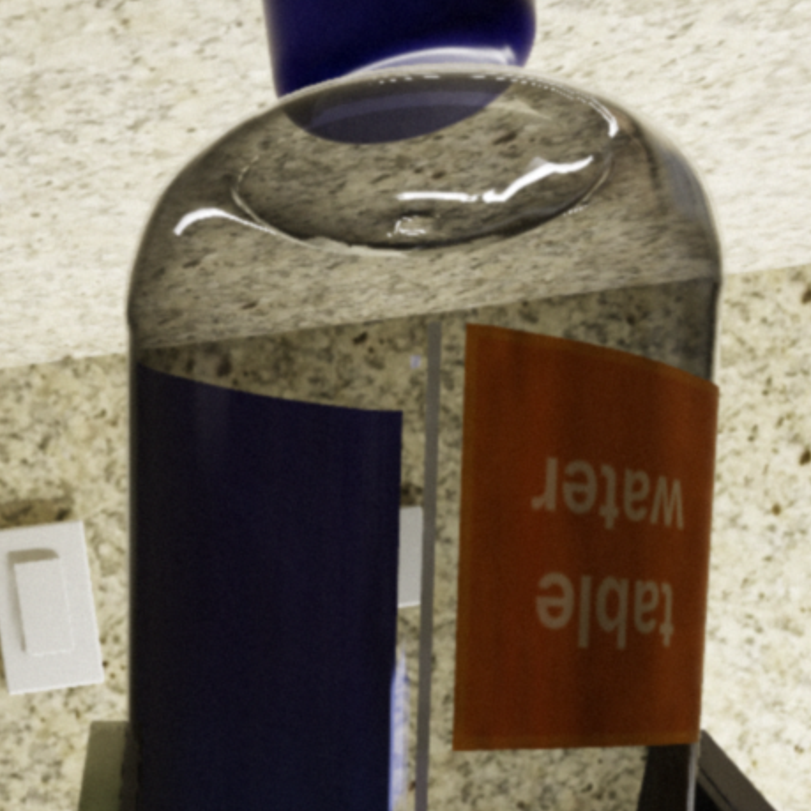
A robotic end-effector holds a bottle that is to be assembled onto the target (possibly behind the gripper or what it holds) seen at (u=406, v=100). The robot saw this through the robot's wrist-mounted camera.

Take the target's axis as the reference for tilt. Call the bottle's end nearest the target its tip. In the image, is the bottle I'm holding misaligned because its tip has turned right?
Yes
